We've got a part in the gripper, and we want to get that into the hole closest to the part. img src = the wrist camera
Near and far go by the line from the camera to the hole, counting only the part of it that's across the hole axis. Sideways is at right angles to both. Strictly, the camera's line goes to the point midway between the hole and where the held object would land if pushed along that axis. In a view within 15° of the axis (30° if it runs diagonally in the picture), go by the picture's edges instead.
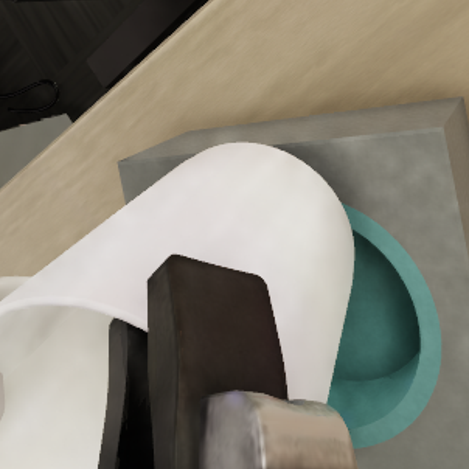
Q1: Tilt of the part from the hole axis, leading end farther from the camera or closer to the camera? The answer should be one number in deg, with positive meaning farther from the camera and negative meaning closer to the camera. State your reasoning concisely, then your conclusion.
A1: Leading end at (253, 240)
10 mm back along its center line: (242, 258)
If it were straight, that would be at (238, 254)
The difference has a component of 0.4 px farther from the camera
At about 2.87 px/mm, that's 0.4 / 2.87 = 0.1 mm
Its rear end leans asin(0.1 / 10) = 1° that way, so its leading end points closer to the camera
So: -1

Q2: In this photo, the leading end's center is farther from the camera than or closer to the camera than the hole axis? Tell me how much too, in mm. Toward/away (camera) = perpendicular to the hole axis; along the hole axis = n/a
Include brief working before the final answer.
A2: Leading end at (253, 240), hole at (311, 321)
Gap along the axis ≈ 6.9 mm
Pushed straight in, it lands at (263, 231)
Its miss has a component of 29.4 px closer to the camera
Scale that way ≈ 2.68 px/mm
Offset = 29.4 / 2.68 = 11.0 mm
So: Closer, 11.0 mm
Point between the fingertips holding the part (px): (186, 295)
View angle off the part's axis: 36°
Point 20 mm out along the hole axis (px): (287, 359)
